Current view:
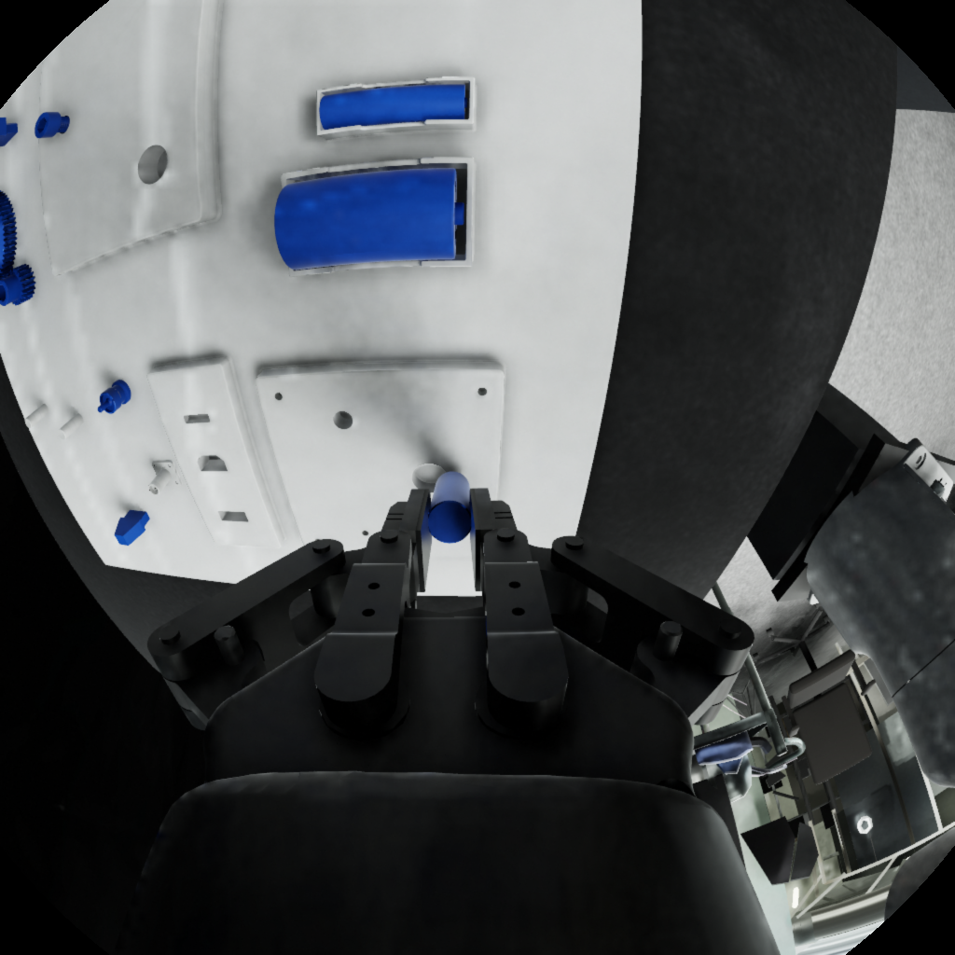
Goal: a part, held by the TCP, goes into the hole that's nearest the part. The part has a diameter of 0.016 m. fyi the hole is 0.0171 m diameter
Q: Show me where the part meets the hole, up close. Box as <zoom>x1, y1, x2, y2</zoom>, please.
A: <zoom>370, 440, 550, 620</zoom>
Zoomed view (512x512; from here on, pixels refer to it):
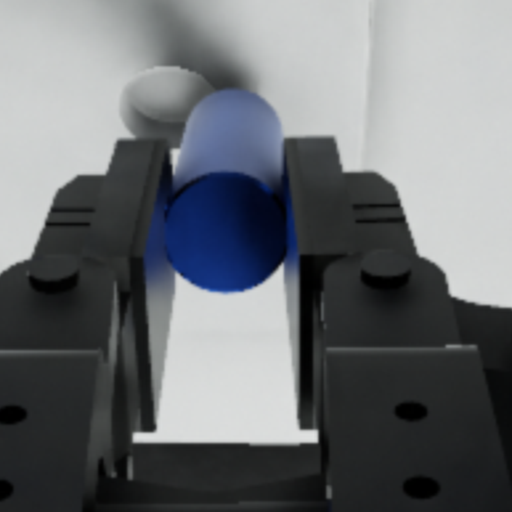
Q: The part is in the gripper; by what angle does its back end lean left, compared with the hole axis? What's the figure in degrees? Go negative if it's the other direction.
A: +2
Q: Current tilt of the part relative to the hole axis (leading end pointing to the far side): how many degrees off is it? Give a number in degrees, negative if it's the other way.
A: +24
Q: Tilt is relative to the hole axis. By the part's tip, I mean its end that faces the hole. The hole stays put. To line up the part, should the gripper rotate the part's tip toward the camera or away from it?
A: Rotate the tip 24° toward the camera.
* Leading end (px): (234, 136)
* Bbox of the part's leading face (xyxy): [185, 88, 283, 183]
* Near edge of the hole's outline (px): (171, 67)
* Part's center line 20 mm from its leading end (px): (231, 170)
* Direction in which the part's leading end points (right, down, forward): [-0.04, -0.22, 0.97]
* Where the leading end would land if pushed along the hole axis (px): (235, 112)
